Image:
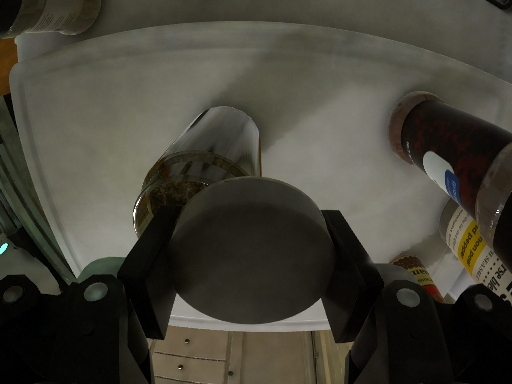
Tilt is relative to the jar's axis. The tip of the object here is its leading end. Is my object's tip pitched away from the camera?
Yes.

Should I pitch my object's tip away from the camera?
No.

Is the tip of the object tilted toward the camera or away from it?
away

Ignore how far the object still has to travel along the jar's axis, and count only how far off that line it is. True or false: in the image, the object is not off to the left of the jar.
True

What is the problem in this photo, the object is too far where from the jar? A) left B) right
B
